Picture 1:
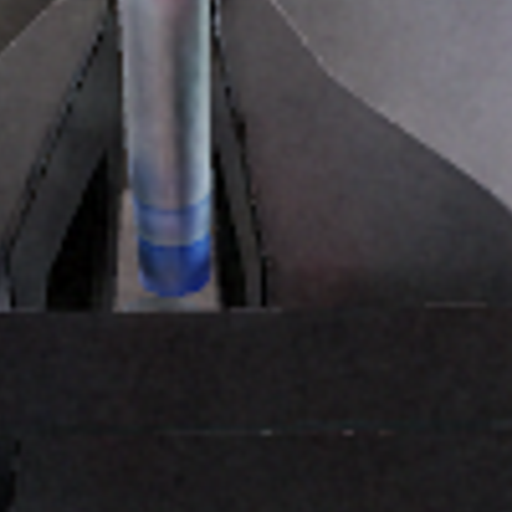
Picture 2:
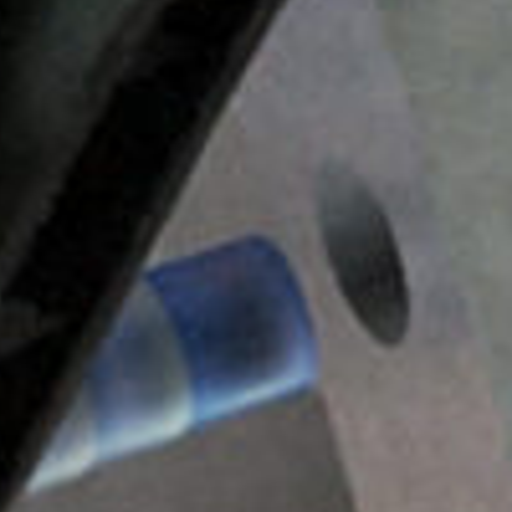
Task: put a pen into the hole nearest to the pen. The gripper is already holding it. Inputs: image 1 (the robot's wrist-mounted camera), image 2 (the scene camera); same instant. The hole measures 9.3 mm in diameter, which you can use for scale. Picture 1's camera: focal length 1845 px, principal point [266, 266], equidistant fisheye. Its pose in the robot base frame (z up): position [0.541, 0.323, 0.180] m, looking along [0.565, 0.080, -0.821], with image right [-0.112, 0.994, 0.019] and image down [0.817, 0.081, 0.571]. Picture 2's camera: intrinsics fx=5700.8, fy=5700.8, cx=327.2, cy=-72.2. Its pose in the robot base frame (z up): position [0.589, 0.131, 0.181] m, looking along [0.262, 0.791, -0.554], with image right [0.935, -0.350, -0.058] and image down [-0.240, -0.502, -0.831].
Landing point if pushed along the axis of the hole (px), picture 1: [175, 302]
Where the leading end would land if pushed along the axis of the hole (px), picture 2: [349, 288]
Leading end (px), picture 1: [175, 278]
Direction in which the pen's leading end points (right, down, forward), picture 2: [0.89, -0.27, 0.37]

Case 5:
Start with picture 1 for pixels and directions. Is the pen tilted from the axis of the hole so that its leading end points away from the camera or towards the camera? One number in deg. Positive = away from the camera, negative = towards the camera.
2.0
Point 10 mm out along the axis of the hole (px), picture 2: [163, 321]
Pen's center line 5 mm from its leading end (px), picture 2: [191, 342]
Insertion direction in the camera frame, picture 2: [0.89, -0.30, 0.35]
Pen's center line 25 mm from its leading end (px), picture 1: [166, 71]
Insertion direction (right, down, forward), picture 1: [0.00, 0.82, 0.57]
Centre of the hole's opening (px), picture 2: [361, 250]

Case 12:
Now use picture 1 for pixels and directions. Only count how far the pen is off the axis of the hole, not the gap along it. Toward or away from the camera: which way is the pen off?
Away from the camera

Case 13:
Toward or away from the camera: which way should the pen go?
Toward the camera
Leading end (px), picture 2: [289, 310]
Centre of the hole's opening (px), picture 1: [159, 321]
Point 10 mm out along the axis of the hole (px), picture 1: [156, 240]
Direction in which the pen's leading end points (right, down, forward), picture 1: [0.00, 0.80, 0.60]

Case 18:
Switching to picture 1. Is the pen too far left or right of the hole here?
right

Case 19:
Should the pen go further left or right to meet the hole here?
left
